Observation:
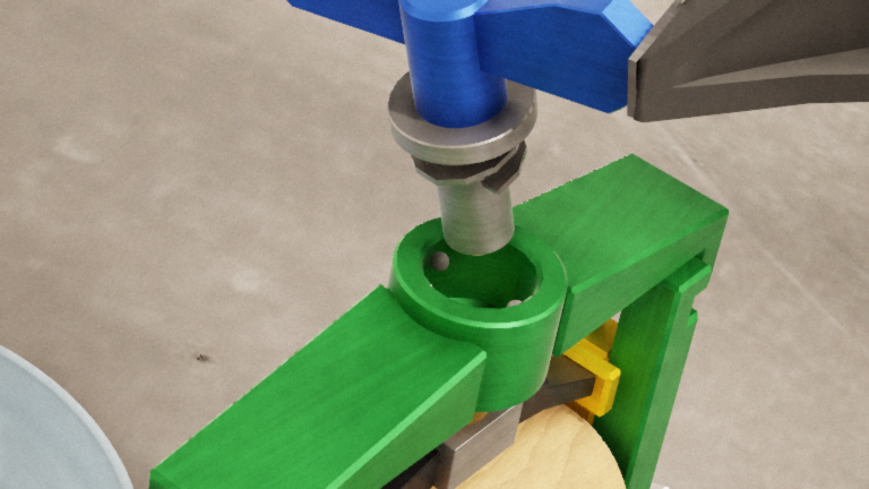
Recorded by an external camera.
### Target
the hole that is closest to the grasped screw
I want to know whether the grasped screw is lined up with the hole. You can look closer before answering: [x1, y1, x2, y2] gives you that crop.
[310, 0, 670, 360]
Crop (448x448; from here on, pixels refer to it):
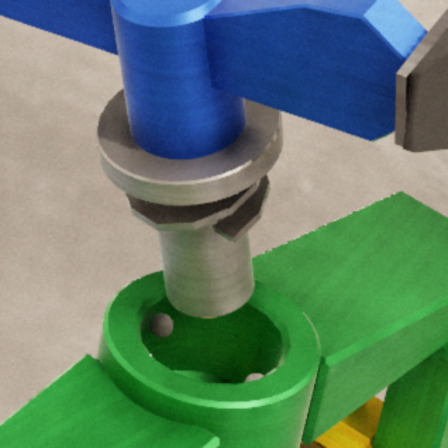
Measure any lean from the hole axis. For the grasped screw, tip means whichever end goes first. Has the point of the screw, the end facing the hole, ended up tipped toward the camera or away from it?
Away from it
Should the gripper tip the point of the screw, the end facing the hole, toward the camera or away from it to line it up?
Toward the camera
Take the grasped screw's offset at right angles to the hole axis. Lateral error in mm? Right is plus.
-1.2 mm
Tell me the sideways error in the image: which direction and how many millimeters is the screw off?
Left, 1.2 mm
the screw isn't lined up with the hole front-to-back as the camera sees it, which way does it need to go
forward, toward the camera
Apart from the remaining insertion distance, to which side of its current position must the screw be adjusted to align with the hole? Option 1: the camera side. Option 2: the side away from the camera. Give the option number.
1
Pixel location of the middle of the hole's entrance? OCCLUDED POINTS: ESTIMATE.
[213, 333]
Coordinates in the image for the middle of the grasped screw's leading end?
[211, 295]
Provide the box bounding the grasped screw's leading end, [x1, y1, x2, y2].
[167, 265, 255, 325]
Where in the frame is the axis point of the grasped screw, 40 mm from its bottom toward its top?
[180, 62]
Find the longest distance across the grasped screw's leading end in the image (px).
89 px
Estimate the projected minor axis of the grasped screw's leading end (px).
60 px
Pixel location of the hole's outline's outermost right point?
[286, 348]
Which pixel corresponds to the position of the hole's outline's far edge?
[221, 289]
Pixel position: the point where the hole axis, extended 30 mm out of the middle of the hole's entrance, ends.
[249, 153]
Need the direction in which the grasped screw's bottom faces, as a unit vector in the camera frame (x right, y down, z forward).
[0.11, 0.73, 0.68]
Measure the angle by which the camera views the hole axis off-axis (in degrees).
52.2°
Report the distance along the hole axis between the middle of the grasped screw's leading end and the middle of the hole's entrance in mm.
4.1 mm
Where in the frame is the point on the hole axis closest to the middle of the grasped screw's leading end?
[217, 309]
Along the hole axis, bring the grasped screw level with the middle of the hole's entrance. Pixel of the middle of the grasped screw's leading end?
[206, 318]
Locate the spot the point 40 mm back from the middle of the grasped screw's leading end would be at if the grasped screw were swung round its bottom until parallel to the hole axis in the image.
[260, 47]
